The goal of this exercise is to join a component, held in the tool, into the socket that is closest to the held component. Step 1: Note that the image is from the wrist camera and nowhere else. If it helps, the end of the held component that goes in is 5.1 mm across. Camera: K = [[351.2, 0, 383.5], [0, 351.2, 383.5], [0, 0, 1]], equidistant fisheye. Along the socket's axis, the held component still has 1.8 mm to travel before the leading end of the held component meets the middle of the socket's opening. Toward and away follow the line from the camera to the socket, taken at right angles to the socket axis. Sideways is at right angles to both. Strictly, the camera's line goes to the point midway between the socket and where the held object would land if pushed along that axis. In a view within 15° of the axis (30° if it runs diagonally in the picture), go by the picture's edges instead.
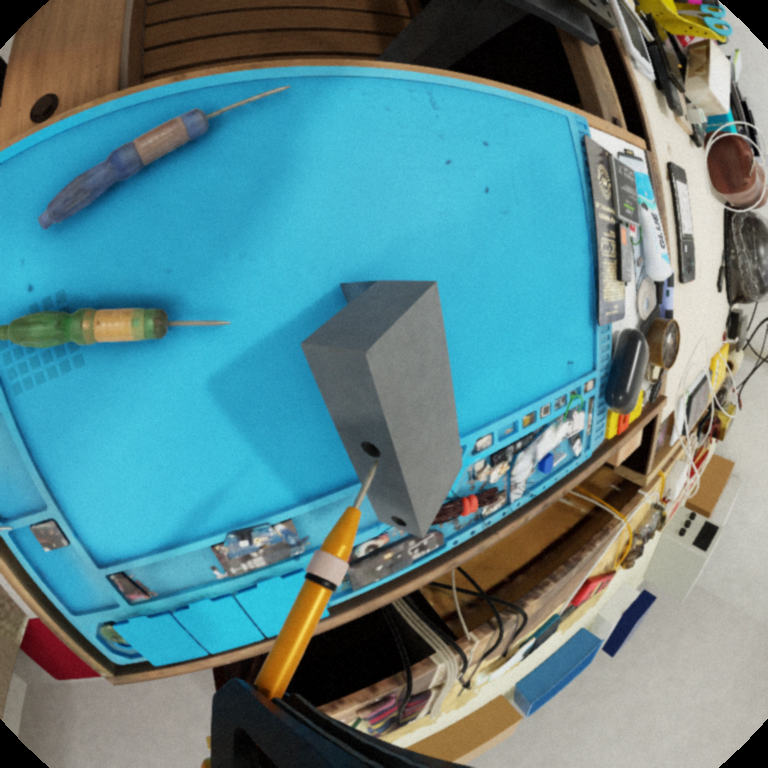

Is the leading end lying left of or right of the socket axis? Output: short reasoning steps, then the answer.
Leading end at (377, 460), socket at (370, 449)
Gap along the axis ≈ 1.8 mm
Pushed straight in, it lands at (380, 456)
Its miss has a component of 11.5 px right
Scale that way ≈ 3.12 px/mm
Offset = 11.5 / 3.12 = 3.7 mm
So: Right
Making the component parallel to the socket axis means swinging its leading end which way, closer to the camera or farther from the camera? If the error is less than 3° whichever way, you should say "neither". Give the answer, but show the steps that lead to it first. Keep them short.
If it were straight, the component would be seen about 63° from end-on
It's seen about 64° from end-on
Its tail end leans 64 - 63 = 1° farther from the camera, so its leading end points closer to the camera
So: neither
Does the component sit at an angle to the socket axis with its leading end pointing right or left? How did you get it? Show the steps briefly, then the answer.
Leading end at (377, 460)
50 mm back along its center line: (308, 607)
If it were straight, that would be at (280, 590)
The difference has a component of 32.9 px right
At about 3.75 px/mm, that's 32.9 / 3.75 = 8.8 mm
Its tail end leans asin(8.8 / 50) = 10° that way, so its leading end points left
So: Left
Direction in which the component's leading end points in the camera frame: [0.36, -0.71, 0.61]
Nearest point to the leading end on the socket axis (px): (367, 453)
